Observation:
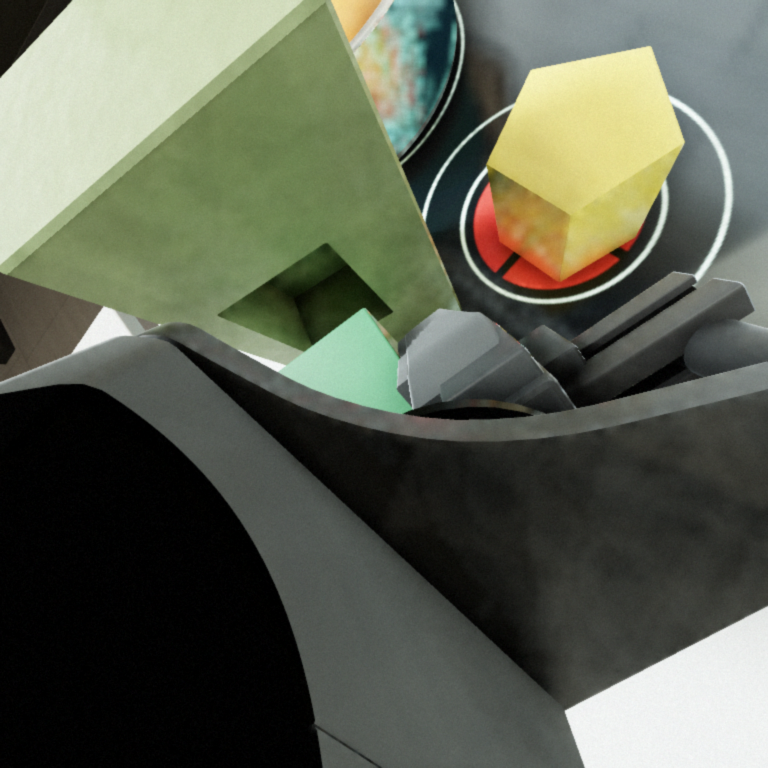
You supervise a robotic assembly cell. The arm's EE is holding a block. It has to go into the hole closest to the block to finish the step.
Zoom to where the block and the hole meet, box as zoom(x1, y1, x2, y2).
zoom(110, 100, 470, 460)
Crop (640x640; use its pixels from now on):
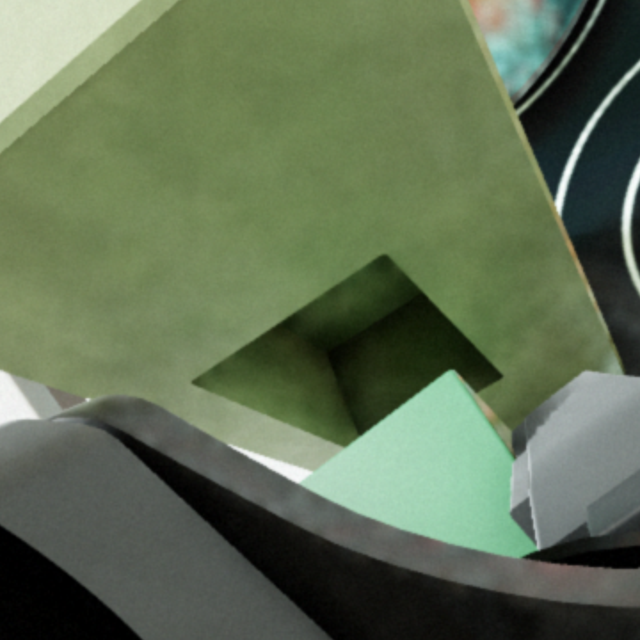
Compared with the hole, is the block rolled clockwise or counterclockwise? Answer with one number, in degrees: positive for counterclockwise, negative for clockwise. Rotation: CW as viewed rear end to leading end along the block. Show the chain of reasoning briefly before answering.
Across its leading end, its midline runs from [337, 519] to [490, 407]
Matched to the hole, that would run from [341, 519] to [488, 405]
So it's rolled about 5° clockwise
Answer: -5
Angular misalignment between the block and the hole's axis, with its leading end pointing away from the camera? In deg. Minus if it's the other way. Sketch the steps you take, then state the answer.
Leading end at [412, 464]
10 mm back along its center line: [452, 525]
If it were straight, that would be at [439, 530]
The difference has a component of 1.5 px farther from the camera
At about 2.04 px/mm, that's 1.5 / 2.04 = 0.7 mm
Its rear end leans asin(0.7 / 10) = 4° that way, so its leading end points closer to the camera
Answer: -4
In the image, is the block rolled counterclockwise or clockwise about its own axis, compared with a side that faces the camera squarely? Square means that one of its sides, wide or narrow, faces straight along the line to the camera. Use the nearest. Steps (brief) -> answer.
Across its leading end, its midline runs from [337, 519] to [490, 407]
Square to the camera, that would run from [331, 517] to [492, 412]
So it's rolled about 11° counterclockwise
Answer: counterclockwise
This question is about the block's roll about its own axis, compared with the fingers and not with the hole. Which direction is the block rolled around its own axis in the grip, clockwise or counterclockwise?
clockwise
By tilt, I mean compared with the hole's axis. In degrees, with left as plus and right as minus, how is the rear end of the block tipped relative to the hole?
-10°
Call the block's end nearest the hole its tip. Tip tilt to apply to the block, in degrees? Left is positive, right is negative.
-10°
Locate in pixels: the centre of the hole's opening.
[373, 379]
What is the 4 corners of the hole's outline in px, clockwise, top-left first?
[188, 382], [384, 252], [504, 376], [366, 456]
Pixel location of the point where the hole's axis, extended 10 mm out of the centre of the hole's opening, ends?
[398, 440]
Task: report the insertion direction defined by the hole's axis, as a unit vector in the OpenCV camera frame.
[-0.39, -0.88, 0.28]
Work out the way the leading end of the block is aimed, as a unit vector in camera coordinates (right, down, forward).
[-0.55, -0.81, 0.18]
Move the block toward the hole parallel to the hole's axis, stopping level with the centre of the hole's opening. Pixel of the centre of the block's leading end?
[377, 379]
